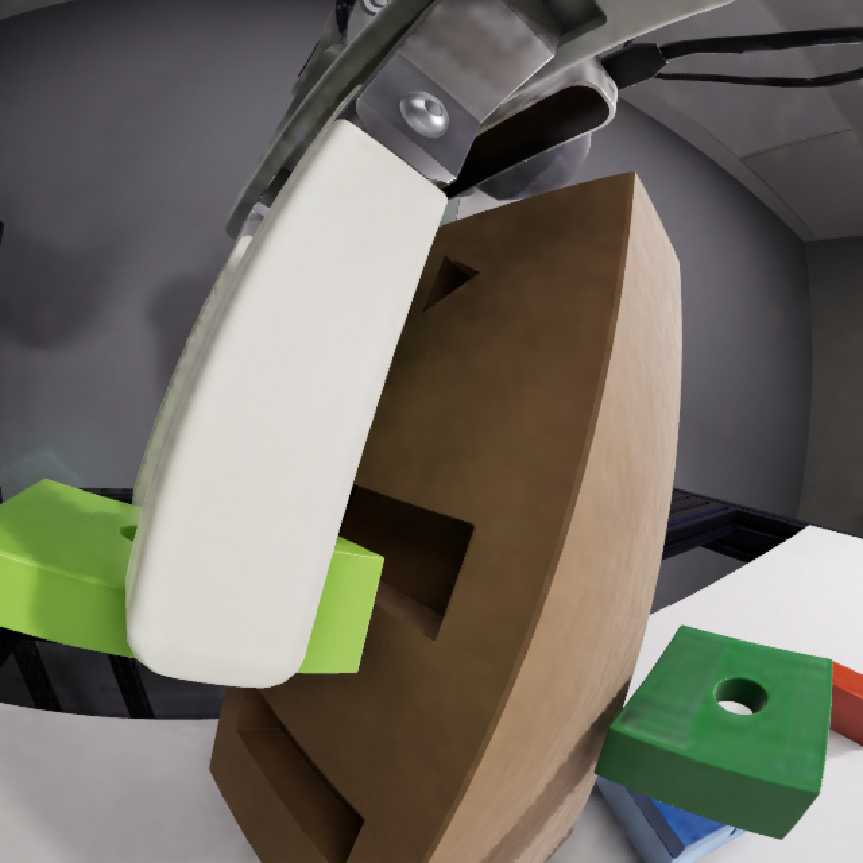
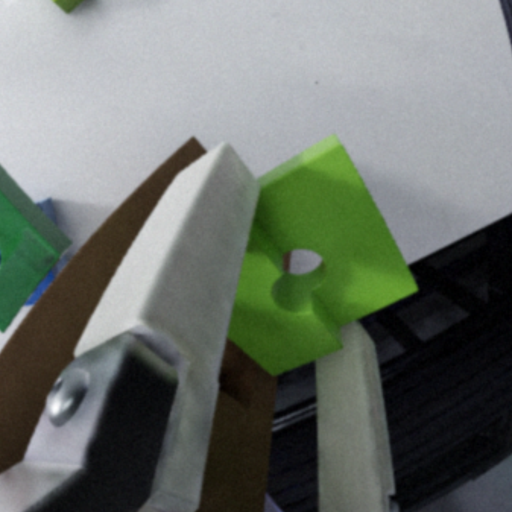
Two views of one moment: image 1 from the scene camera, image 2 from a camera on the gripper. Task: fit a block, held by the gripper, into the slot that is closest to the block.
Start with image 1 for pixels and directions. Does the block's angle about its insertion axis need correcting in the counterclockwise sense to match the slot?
No.
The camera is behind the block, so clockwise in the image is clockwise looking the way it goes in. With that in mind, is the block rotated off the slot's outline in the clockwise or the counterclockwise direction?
It's rotated off in the counterclockwise direction.
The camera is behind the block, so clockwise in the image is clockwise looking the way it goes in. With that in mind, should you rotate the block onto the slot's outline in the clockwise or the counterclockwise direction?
Rotate it in the clockwise direction.
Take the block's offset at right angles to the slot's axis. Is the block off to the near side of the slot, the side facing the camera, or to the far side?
far
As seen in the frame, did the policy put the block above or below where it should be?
Below
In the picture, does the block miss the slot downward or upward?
It misses downward in the picture.
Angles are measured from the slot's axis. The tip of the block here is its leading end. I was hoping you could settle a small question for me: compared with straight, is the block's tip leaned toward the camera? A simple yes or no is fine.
Yes
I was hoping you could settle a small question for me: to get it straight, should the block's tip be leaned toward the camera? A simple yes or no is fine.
No
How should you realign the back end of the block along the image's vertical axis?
Tilt it up
